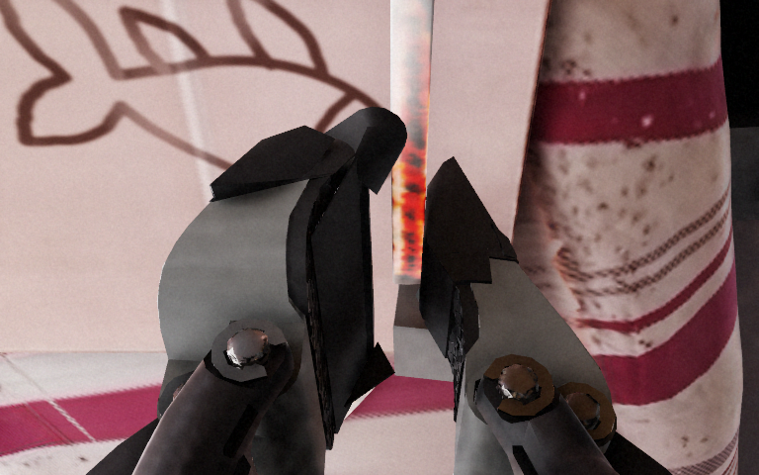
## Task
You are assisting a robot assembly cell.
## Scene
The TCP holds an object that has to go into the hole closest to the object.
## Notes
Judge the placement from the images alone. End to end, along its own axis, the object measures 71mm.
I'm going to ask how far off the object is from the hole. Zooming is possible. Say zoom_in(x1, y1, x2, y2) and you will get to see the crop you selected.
zoom_in(300, 170, 460, 330)
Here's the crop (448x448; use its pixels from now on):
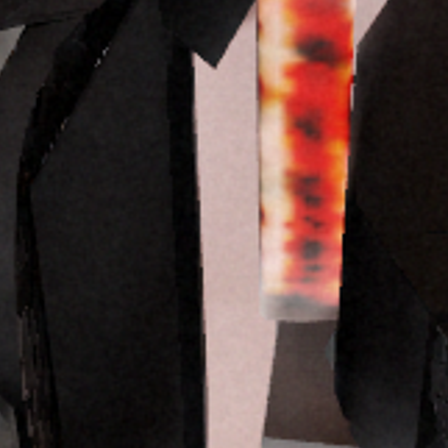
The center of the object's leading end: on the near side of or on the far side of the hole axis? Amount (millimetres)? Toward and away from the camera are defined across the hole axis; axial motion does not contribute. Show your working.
Leading end at (301, 317), hole at (390, 352)
Gap along the axis ≈ 7.6 mm
Pushed straight in, it lands at (301, 367)
Its miss has a component of 18.8 px to the near side
Scale that way ≈ 10.63 px/mm
Offset = 18.8 / 10.63 = 1.8 mm
Answer: Near side, 1.8 mm
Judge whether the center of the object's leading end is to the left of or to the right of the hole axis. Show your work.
Leading end at (301, 317), hole at (390, 352)
Gap along the axis ≈ 7.6 mm
Pushed straight in, it lands at (301, 367)
Its miss has a component of 88.4 px left
Scale that way ≈ 12.39 px/mm
Offset = 88.4 / 12.39 = 7.1 mm
Answer: Left
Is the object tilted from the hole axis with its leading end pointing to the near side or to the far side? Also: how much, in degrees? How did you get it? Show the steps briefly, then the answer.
If it were straight, the object would be seen about 32° from end-on
It's seen about 40° from end-on
Its back end leans 40 - 32 = 8° to the far side, so its leading end points to the near side
Answer: Near side, 8°
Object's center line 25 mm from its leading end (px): (304, 78)
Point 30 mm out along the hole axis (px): (407, 123)
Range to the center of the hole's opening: 15.3 cm
